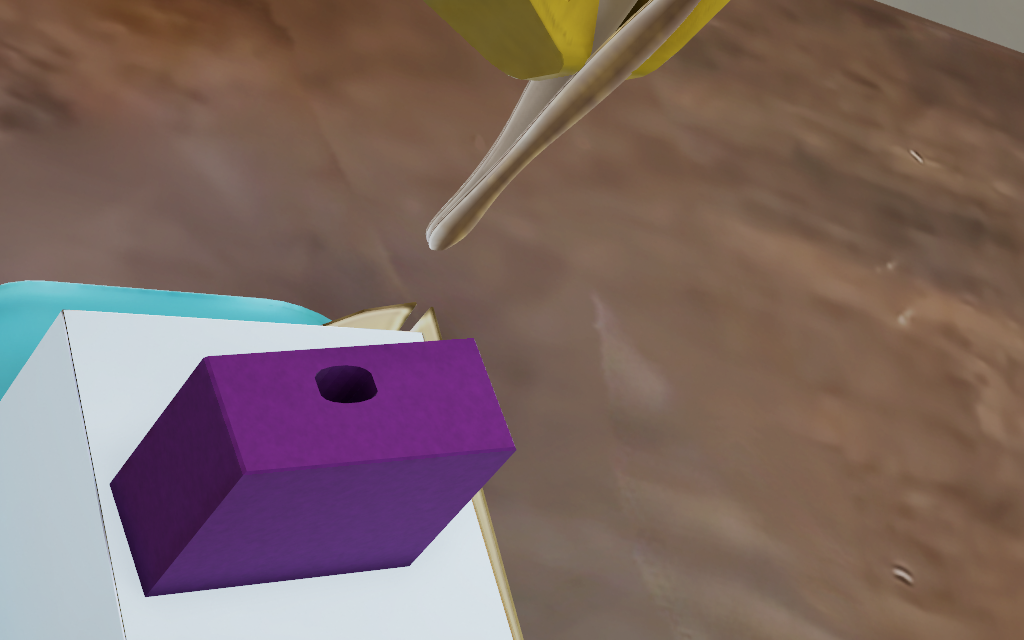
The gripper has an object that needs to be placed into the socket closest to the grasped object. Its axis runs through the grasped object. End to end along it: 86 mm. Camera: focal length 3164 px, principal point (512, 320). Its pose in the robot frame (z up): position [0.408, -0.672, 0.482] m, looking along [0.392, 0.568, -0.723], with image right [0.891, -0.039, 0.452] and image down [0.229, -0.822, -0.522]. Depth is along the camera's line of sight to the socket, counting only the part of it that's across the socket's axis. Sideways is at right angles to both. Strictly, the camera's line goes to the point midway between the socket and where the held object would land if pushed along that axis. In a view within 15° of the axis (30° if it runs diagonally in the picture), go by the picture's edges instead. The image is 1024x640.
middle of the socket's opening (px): (346, 384)
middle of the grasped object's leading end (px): (436, 243)
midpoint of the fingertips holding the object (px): (581, 78)
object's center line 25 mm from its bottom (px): (524, 137)
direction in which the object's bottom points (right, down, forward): [-0.47, 0.52, 0.71]
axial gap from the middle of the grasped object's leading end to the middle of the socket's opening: 37.3 mm
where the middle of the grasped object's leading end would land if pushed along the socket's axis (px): (322, 384)
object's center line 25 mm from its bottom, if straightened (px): (521, 138)

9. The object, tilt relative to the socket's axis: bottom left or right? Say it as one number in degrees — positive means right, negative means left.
-1

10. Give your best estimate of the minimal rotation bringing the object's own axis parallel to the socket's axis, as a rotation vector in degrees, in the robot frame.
[1, -1, 0]

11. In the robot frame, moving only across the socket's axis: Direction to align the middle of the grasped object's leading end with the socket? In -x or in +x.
+x

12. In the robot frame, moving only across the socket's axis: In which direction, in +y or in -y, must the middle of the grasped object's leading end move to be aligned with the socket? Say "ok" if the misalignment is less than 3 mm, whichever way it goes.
ok

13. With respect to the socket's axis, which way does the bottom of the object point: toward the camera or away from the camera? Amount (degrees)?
1° toward

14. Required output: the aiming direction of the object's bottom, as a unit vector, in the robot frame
[-0.02, -0.01, -1.00]

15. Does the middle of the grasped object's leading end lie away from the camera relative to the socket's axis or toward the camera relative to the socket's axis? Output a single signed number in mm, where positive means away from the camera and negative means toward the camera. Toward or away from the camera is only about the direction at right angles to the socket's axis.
-2.8

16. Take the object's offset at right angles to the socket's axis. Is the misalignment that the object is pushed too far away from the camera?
No
